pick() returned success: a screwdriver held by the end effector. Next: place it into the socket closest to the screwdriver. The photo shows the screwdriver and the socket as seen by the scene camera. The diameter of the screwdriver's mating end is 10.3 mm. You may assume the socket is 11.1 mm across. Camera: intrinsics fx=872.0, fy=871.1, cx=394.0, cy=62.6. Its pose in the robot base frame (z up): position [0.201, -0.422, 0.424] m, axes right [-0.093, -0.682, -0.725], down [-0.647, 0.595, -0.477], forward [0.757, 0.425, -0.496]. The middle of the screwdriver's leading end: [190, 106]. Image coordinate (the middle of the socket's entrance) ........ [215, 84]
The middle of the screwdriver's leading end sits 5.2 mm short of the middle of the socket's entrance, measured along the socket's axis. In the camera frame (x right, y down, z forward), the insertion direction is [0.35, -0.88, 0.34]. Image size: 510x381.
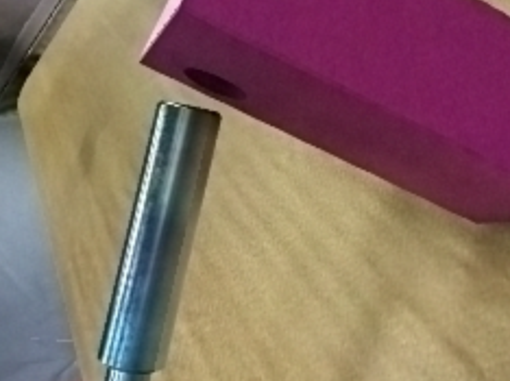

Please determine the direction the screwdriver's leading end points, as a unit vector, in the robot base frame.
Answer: [0.71, -0.65, 0.26]

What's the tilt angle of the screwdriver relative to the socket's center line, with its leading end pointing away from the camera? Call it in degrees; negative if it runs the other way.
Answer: -9.8

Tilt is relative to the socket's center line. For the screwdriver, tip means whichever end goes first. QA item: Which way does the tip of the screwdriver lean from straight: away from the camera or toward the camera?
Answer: The tip leans 9.8° toward the camera.

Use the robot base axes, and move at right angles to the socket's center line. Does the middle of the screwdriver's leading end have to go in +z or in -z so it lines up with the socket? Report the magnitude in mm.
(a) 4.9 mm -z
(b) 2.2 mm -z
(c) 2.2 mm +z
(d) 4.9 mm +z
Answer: b

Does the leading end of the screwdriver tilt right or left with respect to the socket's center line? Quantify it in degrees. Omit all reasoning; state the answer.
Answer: Left, 12.2 deg

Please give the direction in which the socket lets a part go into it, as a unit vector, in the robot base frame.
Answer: [0.79, -0.61, 0.00]

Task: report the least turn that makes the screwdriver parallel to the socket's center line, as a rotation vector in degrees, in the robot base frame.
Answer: [9, 12, 5]
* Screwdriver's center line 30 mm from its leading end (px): [147, 295]
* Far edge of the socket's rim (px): [211, 91]
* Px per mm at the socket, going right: 6.2
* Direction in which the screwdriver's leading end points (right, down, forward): [0.19, -0.97, 0.13]
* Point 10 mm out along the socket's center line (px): [189, 139]
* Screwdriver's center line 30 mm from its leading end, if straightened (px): [104, 287]
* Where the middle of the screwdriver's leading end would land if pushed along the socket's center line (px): [204, 78]
